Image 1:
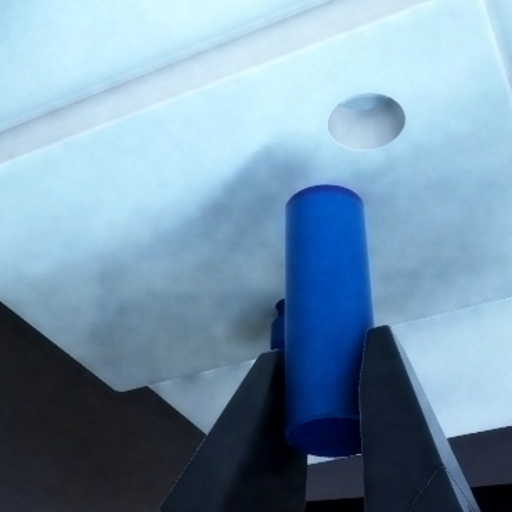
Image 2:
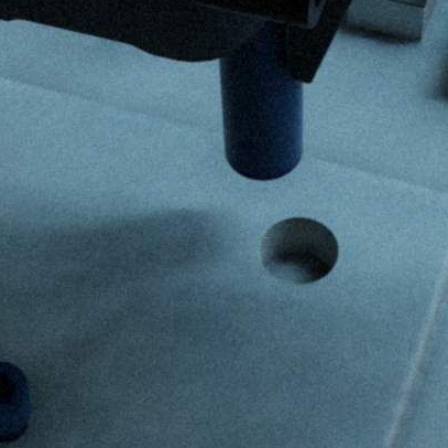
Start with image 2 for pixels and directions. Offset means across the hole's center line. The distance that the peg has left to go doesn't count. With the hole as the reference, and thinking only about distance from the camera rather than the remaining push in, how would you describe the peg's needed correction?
Closer to the camera
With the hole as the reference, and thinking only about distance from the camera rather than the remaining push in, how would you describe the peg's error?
Further from the camera than the target
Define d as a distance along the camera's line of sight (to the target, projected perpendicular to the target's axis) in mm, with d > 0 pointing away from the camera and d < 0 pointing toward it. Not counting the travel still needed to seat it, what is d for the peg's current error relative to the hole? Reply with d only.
8
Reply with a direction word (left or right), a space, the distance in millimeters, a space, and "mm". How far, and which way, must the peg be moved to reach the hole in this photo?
right 7 mm
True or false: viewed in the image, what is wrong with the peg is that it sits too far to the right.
False
